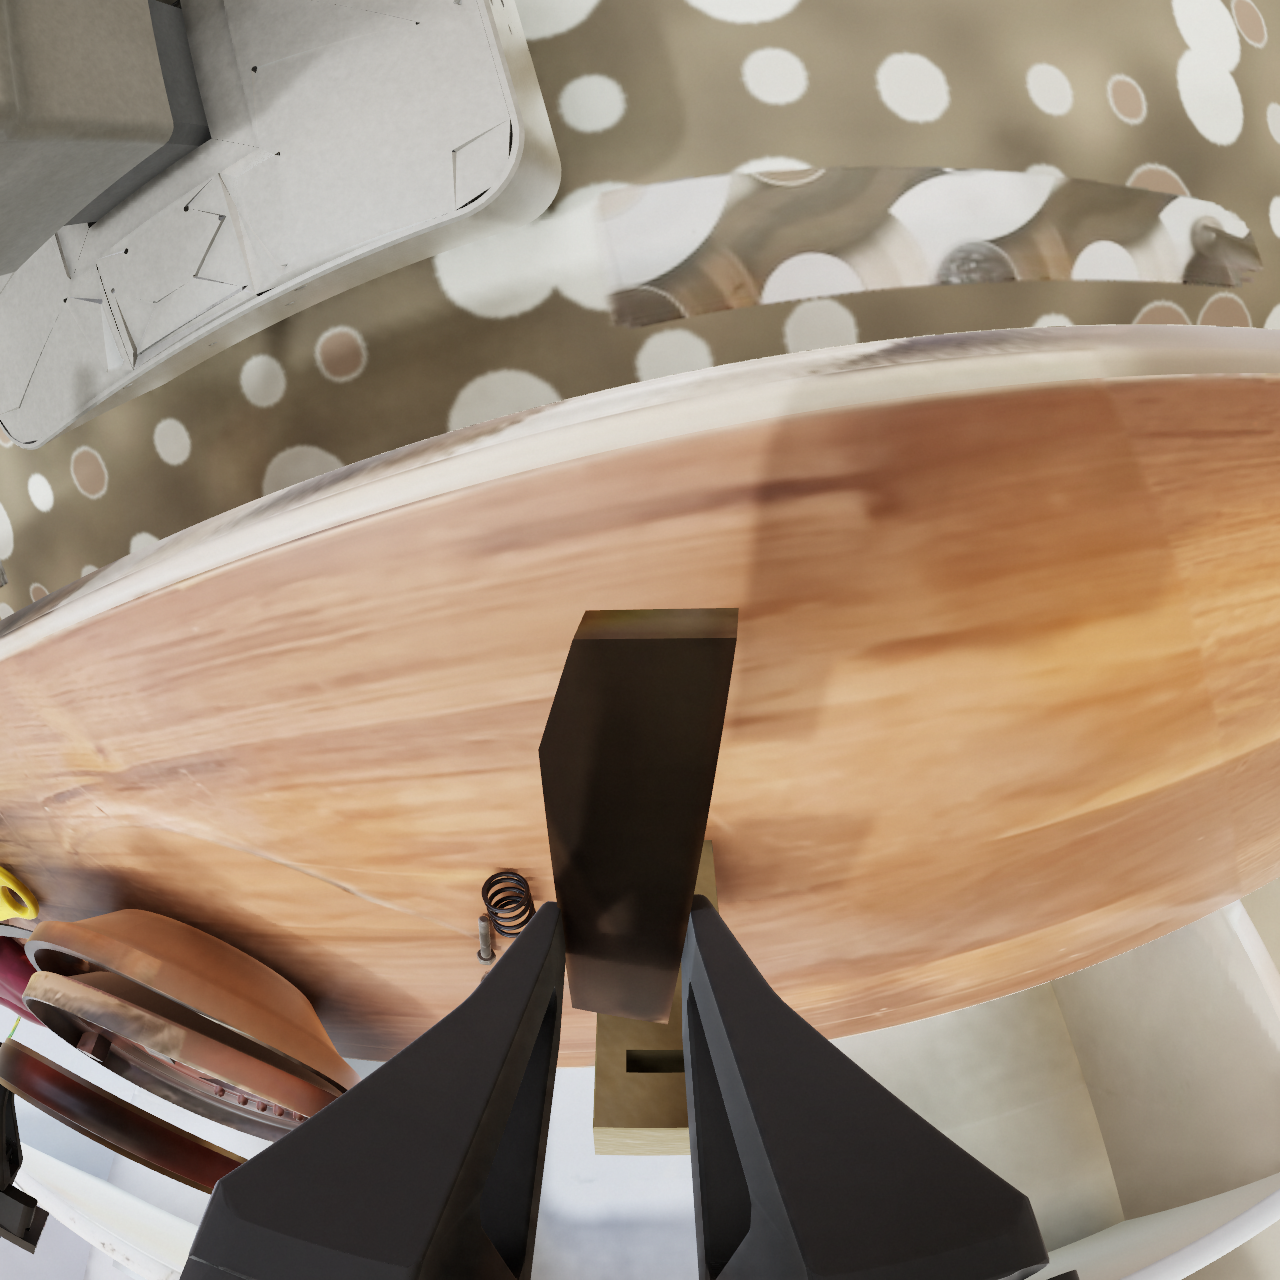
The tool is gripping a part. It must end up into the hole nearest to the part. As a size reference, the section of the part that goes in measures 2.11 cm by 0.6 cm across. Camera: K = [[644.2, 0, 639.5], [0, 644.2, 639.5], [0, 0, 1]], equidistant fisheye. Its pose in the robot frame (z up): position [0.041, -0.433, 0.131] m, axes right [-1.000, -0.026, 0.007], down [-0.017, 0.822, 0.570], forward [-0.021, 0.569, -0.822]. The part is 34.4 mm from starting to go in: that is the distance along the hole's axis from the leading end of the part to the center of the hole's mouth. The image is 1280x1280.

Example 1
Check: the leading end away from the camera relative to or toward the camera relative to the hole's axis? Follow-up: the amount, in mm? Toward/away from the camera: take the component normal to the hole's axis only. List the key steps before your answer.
Leading end at (622, 1005), hole at (668, 1061)
Gap along the axis ≈ 34.4 mm
Pushed straight in, it lands at (619, 1053)
Its miss has a component of 0.6 px away from the camera
Scale that way ≈ 3.43 px/mm
Offset = 0.6 / 3.43 = 0.2 mm
Final answer: Away, 0.2 mm
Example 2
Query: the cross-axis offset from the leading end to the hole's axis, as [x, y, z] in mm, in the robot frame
[-12.7, 0.2, 2.2]
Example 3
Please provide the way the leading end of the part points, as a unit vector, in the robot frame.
[0.01, 1.00, 0.01]
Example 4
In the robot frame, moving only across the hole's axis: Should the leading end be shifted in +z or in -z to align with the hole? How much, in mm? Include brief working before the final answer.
Move right ≈ 12.9 mm, along [-0.99, 0.02, 0.16]
Move away from the camera ≈ -0.2 mm, along [-0.16, 0.00, -0.99]
z: 12.9 × 0.16 + -0.2 × -0.99 = 2.3 mm
Final answer: +z, 2.3 mm
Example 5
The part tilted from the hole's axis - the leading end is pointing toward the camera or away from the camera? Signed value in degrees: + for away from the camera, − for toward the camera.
-1
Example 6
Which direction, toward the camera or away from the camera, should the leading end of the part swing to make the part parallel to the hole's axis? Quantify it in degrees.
Away, 1°
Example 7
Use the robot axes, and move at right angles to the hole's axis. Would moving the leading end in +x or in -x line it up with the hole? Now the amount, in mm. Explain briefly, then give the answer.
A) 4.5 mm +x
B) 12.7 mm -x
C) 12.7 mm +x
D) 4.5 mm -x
Move right ≈ 12.9 mm, along [-0.99, 0.02, 0.16]
Move away from the camera ≈ -0.2 mm, along [-0.16, 0.00, -0.99]
x: 12.9 × -0.99 + -0.2 × -0.16 = -12.7 mm
Final answer: B
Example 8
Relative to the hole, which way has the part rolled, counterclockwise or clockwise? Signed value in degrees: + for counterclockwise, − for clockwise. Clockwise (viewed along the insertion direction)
-9
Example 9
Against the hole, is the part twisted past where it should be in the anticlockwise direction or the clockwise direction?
clockwise
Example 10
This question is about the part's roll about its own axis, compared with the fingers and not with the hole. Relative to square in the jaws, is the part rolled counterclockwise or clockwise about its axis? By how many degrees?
Clockwise, 8°
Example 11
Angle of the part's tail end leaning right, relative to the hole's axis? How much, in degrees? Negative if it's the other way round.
-1
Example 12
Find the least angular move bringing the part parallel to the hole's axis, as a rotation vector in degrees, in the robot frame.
[-1, 0, 0]
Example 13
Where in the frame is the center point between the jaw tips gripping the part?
(623, 922)
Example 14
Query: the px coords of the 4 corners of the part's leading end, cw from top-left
(578, 985), (671, 1000), (667, 1024), (572, 1008)
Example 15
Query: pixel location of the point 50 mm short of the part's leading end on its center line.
(627, 880)
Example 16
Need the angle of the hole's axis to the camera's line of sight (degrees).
18°
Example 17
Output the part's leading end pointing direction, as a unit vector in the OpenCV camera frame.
[-0.04, 0.83, 0.56]
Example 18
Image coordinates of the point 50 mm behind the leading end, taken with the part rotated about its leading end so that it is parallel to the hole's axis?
(629, 883)
